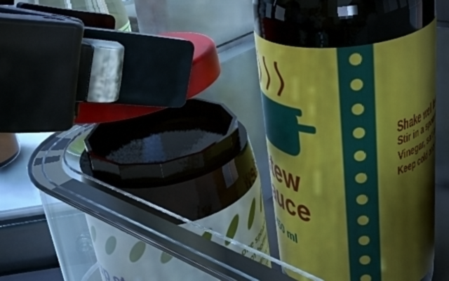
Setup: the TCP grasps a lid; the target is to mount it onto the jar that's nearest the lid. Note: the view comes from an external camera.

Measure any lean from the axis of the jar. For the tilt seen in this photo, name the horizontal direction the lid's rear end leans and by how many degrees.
Left, 3.6°
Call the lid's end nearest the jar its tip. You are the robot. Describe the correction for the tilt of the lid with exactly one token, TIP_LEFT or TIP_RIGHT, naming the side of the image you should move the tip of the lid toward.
TIP_LEFT
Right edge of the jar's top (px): (235, 113)
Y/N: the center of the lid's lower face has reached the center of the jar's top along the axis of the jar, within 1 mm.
No
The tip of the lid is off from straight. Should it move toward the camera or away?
away
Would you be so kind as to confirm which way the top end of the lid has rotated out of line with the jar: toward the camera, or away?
Away
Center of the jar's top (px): (160, 127)
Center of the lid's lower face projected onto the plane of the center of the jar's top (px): (143, 129)
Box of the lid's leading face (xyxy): [47, 57, 221, 124]
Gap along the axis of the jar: 16.8 mm
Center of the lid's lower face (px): (135, 87)
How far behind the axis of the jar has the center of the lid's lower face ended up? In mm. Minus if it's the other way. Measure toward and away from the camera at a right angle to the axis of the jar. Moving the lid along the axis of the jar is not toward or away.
1.6
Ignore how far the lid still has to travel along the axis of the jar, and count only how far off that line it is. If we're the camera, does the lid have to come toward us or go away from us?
toward us
